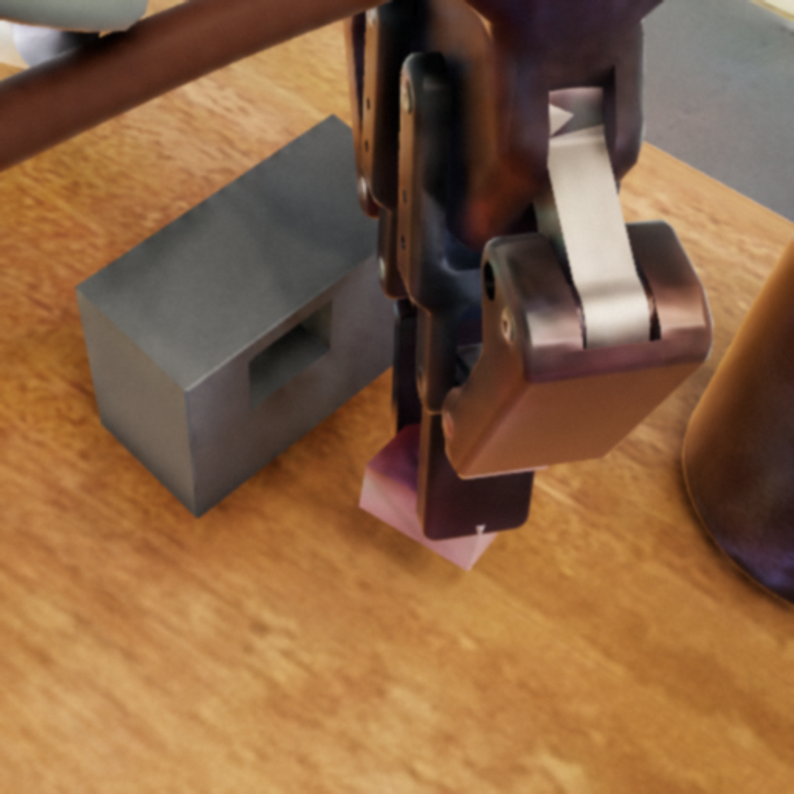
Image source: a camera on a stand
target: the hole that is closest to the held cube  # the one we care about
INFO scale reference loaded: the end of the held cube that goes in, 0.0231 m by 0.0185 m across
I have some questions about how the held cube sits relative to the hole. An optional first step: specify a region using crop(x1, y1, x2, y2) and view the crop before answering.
crop(110, 260, 480, 630)
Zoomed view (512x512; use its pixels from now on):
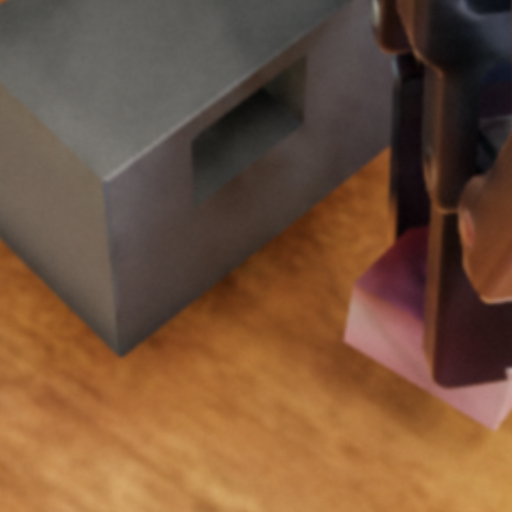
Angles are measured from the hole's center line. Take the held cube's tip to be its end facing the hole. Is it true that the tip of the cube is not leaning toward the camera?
No
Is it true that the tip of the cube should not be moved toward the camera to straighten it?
Yes
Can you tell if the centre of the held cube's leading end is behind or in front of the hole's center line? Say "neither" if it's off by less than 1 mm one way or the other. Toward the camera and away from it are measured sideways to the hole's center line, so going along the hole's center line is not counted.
behind
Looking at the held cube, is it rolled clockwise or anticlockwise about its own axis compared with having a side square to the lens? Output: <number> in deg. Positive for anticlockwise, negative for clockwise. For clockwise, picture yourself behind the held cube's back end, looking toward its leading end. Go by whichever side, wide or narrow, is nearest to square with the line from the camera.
-28
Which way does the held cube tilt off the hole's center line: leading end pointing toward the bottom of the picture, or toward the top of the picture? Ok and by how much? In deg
4 deg down
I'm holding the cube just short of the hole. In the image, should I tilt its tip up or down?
Up
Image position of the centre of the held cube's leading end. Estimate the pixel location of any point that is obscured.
[397, 264]
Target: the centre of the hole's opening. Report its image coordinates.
[249, 131]
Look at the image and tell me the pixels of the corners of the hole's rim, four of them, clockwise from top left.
[191, 139], [307, 52], [303, 124], [193, 208]
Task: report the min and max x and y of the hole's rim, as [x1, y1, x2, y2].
[191, 52, 307, 208]
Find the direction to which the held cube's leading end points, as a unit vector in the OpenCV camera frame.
[-0.77, -0.58, 0.28]
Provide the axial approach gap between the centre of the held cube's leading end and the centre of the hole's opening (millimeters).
32.1
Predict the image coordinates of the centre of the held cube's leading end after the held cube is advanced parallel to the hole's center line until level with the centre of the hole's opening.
[254, 135]
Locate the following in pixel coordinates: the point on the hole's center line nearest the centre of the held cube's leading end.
[393, 261]
